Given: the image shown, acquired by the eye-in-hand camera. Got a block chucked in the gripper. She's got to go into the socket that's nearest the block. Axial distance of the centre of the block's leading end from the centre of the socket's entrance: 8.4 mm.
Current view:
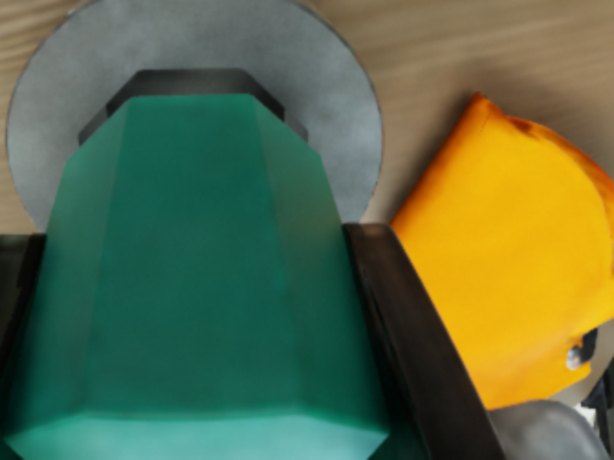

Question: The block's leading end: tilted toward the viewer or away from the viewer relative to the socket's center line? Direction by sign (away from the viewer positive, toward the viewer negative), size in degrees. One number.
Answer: -8
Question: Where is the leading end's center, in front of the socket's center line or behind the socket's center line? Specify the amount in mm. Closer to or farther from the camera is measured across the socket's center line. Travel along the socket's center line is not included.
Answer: In front, 1.6 mm
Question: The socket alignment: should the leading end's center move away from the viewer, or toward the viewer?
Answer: Away
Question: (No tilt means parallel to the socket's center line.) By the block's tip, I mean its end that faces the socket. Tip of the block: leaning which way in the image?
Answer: Left
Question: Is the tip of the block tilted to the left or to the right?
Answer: The tip is tilted to the left.
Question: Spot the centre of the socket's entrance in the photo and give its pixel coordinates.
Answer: (193, 174)
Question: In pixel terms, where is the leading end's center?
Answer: (194, 196)
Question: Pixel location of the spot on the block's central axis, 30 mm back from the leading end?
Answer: (196, 383)
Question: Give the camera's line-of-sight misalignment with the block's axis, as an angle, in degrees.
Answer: 44 degrees
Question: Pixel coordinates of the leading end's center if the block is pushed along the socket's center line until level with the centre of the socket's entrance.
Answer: (194, 166)
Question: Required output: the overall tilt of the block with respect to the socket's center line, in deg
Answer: 8 degrees
